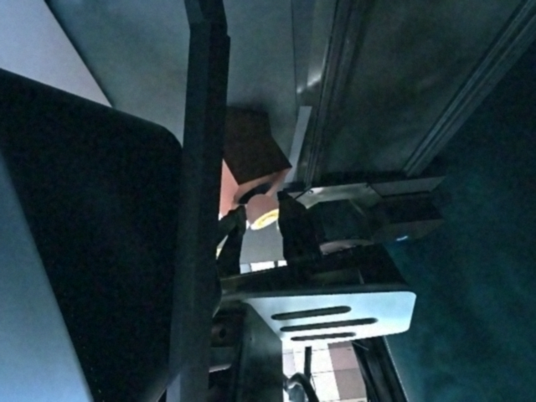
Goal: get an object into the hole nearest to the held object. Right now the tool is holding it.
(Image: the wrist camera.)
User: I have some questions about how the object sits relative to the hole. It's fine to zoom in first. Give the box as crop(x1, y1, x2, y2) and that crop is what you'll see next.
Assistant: crop(190, 170, 290, 270)
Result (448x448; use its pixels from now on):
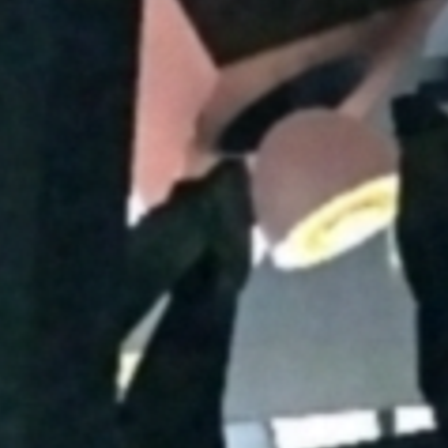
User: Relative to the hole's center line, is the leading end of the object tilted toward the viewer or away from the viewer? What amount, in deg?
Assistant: 9 deg away
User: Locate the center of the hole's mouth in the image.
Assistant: (294, 109)
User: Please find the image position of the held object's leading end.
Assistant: (288, 121)
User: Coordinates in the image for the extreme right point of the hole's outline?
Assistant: (366, 66)
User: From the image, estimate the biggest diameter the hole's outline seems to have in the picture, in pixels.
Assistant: 168
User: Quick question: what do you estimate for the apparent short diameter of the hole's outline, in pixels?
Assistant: 50
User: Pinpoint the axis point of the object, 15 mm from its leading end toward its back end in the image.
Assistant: (318, 172)
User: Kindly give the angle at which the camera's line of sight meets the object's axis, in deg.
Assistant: 65
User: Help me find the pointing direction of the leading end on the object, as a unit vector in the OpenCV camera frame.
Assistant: [-0.48, -0.79, 0.37]
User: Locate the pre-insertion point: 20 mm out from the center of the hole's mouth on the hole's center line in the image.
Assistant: (337, 181)
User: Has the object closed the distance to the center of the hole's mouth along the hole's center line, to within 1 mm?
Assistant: yes
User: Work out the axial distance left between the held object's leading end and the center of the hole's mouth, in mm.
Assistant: 0.8
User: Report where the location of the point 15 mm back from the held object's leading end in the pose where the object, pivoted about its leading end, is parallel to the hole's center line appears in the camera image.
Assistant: (320, 175)
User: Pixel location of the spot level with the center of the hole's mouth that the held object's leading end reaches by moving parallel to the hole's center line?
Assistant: (287, 119)
